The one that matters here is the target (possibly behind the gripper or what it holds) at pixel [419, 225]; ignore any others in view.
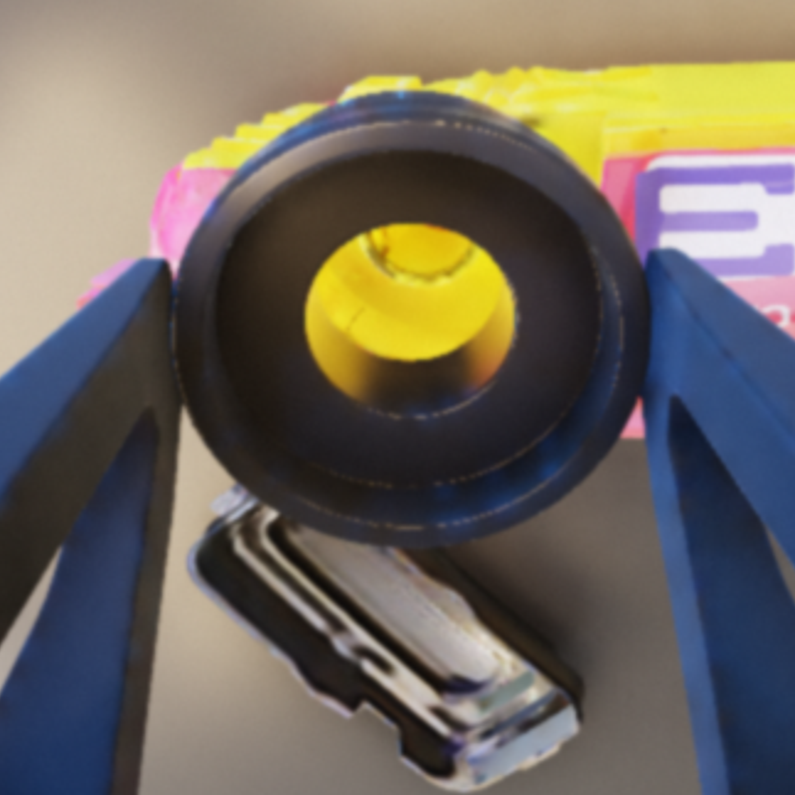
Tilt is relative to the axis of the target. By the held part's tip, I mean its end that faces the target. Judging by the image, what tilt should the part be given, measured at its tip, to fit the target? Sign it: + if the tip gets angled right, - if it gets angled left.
11°

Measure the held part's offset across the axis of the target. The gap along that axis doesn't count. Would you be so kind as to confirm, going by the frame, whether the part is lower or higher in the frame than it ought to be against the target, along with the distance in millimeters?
Higher, 5 mm

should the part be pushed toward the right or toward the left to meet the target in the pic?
toward the left
